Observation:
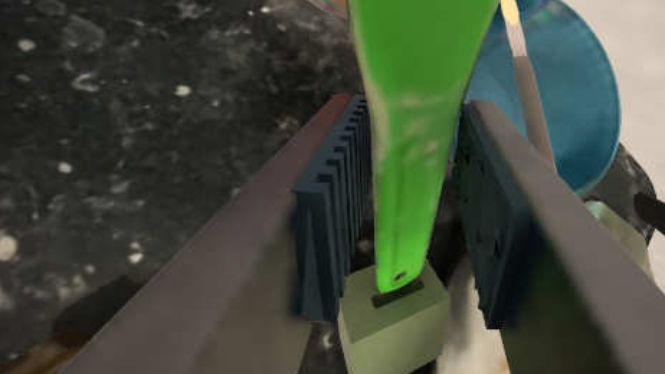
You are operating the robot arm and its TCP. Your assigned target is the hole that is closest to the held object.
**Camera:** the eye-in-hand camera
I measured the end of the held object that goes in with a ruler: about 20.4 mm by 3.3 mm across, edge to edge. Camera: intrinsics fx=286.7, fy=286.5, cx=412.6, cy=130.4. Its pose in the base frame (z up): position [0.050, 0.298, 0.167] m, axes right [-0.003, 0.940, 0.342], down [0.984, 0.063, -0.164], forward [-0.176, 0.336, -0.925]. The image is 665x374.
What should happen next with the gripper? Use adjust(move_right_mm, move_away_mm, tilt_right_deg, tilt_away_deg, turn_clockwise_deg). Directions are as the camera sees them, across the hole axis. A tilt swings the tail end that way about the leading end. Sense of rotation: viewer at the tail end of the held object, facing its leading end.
adjust(-0.4, -2.0, -2, 14, 2)
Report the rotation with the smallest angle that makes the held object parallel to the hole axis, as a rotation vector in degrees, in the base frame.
[1, -14, -3]
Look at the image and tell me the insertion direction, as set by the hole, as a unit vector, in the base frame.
[0.81, 0.16, -0.57]
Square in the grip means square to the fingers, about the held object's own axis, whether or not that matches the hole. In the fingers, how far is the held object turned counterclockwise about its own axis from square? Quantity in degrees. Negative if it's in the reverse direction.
29
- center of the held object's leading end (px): [399, 283]
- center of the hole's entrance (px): [398, 292]
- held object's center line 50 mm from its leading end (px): [407, 214]
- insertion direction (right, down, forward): [-0.05, 0.90, 0.44]
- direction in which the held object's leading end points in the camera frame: [-0.08, 0.76, 0.64]
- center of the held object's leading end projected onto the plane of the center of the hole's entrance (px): [399, 287]
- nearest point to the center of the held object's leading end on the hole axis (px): [398, 288]
